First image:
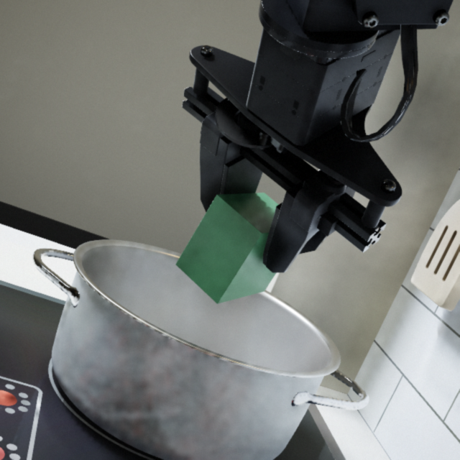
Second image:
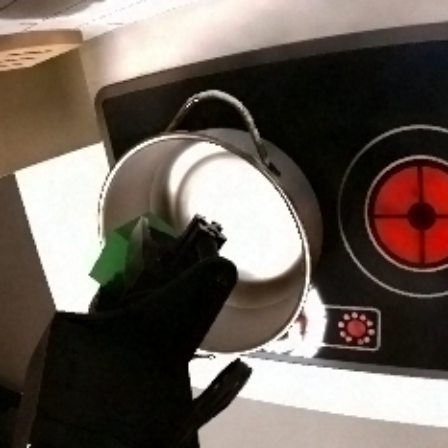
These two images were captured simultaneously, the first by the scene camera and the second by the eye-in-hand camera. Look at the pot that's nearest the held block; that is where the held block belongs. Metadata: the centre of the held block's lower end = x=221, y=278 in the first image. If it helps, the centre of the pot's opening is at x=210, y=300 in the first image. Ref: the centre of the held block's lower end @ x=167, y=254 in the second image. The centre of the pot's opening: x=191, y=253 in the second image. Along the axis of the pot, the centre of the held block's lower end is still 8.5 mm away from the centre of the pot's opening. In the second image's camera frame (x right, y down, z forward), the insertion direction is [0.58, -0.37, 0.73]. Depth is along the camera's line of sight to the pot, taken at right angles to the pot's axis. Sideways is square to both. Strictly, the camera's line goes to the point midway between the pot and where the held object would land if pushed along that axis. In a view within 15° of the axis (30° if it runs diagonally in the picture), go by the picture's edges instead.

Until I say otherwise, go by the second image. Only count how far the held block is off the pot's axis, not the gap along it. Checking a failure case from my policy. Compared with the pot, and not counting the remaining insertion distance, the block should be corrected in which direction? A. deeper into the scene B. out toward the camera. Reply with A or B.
B
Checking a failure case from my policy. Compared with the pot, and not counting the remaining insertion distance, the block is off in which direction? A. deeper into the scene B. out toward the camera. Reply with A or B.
A
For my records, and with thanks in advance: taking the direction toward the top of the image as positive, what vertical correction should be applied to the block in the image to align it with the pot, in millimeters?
-6.7 mm
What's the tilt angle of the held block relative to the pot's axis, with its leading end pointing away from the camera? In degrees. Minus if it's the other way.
+13
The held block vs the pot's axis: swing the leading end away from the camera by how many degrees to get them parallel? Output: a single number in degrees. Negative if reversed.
-13
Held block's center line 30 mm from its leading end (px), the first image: x=255, y=223
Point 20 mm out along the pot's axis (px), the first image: x=228, y=258
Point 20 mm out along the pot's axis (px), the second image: x=169, y=270
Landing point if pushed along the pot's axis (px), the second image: x=176, y=247
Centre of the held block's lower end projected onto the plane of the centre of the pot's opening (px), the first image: x=214, y=295
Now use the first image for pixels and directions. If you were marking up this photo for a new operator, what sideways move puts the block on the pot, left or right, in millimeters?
Left, 0.8 mm
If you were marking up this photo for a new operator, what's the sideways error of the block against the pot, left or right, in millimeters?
Right, 0.8 mm
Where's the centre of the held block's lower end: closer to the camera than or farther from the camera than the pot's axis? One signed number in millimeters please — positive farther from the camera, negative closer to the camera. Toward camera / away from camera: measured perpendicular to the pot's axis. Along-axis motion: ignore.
+8.5
